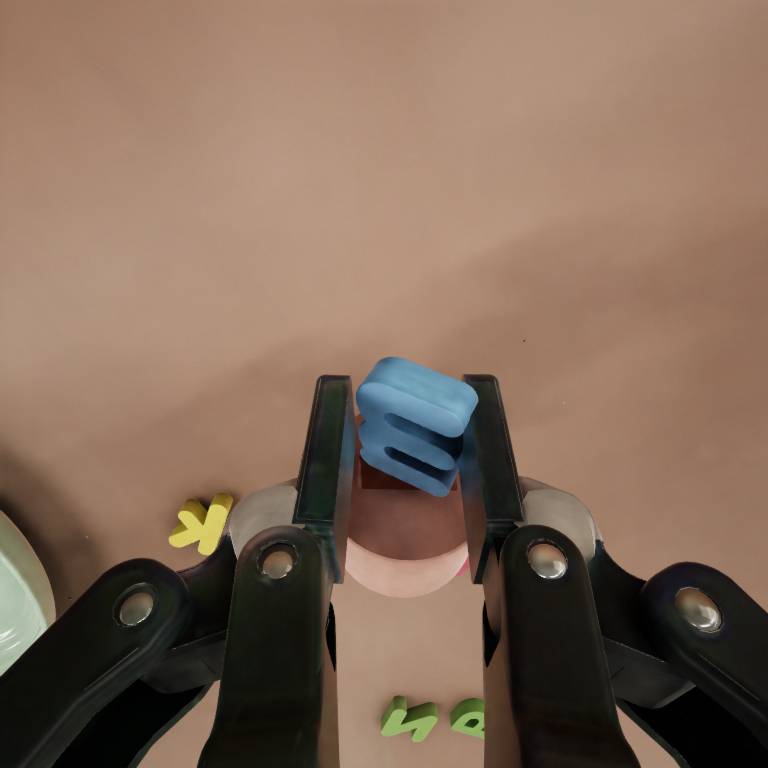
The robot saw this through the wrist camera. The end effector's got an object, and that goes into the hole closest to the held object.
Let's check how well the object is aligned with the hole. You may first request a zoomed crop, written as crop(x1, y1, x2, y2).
crop(300, 340, 510, 550)
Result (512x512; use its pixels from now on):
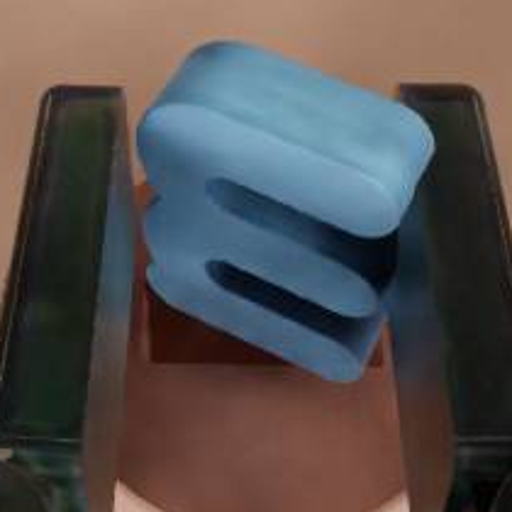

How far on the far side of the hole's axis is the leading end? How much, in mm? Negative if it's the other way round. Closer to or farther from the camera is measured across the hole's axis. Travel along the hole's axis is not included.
-1

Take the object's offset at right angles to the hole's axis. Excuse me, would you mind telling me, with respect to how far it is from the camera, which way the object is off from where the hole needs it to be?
Too near the camera

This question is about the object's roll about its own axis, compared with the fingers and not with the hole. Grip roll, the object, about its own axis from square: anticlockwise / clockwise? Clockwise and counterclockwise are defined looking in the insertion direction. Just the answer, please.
Clockwise

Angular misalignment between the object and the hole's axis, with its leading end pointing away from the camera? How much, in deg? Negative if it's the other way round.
-1

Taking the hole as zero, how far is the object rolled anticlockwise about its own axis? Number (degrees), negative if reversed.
-27

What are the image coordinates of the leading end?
[262, 312]

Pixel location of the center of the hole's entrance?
[261, 323]

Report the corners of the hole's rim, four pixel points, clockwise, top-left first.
[144, 280], [376, 285], [384, 367], [139, 362]

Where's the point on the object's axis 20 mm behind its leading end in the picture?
[274, 210]

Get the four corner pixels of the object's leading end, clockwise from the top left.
[191, 241], [372, 325], [341, 390], [154, 299]

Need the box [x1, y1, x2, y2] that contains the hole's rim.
[139, 280, 384, 367]

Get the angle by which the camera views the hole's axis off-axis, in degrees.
26

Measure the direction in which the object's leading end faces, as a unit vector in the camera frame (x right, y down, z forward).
[-0.01, 0.61, 0.79]

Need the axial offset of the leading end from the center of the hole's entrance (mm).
4

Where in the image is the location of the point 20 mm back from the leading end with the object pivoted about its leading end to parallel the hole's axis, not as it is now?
[273, 212]

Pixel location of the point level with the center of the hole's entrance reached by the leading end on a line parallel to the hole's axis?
[261, 328]
